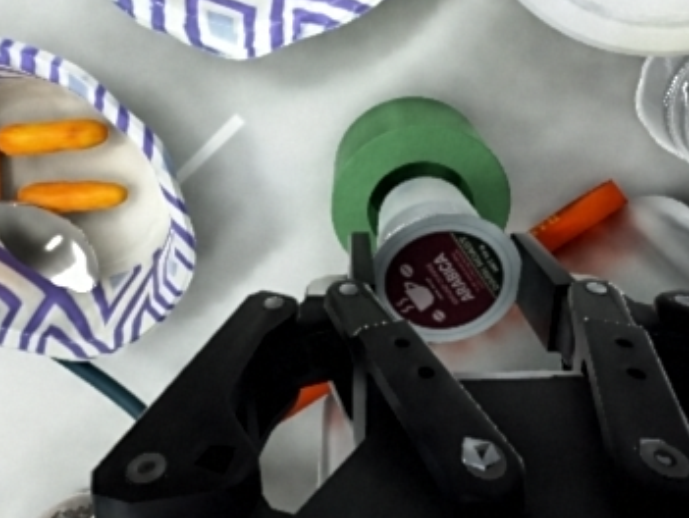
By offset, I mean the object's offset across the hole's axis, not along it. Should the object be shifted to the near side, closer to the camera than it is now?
Yes
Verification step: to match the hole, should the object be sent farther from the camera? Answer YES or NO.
NO
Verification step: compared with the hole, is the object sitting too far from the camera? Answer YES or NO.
YES
